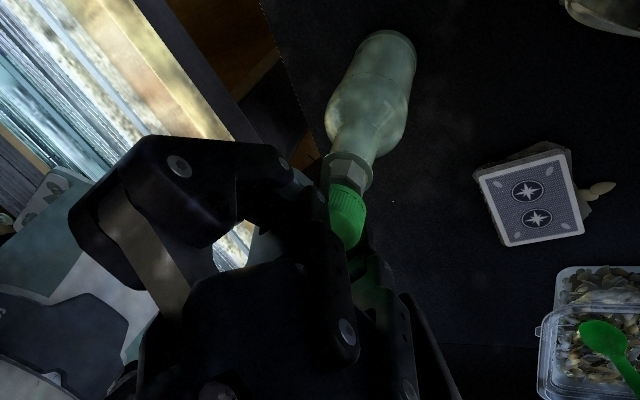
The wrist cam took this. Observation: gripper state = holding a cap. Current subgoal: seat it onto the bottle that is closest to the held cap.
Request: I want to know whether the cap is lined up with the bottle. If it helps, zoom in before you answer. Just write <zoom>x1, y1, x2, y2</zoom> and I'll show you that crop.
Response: <zoom>270, 140, 380, 250</zoom>
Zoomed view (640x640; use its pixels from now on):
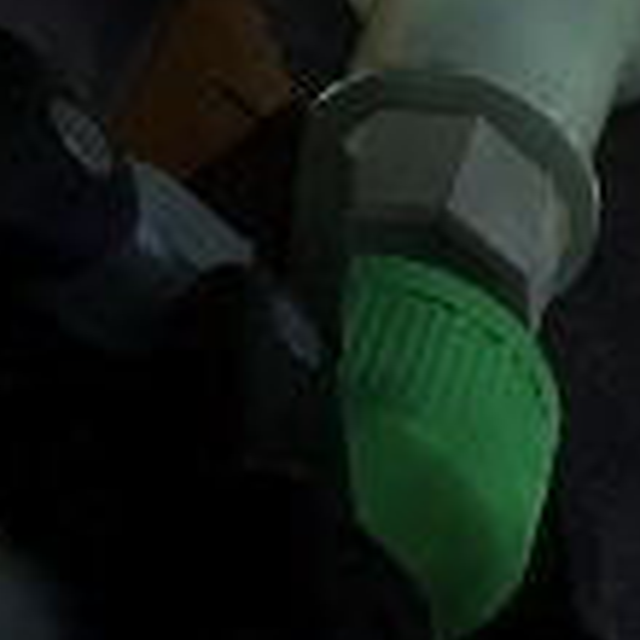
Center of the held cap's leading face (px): (385, 396)
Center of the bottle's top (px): (402, 306)
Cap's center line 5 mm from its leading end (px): (370, 438)
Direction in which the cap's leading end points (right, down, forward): [0.25, -0.60, 0.76]
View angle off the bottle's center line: 41°
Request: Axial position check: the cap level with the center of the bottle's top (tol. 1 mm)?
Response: No
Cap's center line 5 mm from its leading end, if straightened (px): (370, 441)
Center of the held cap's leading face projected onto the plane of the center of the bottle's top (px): (414, 312)
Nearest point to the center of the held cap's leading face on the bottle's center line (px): (373, 389)
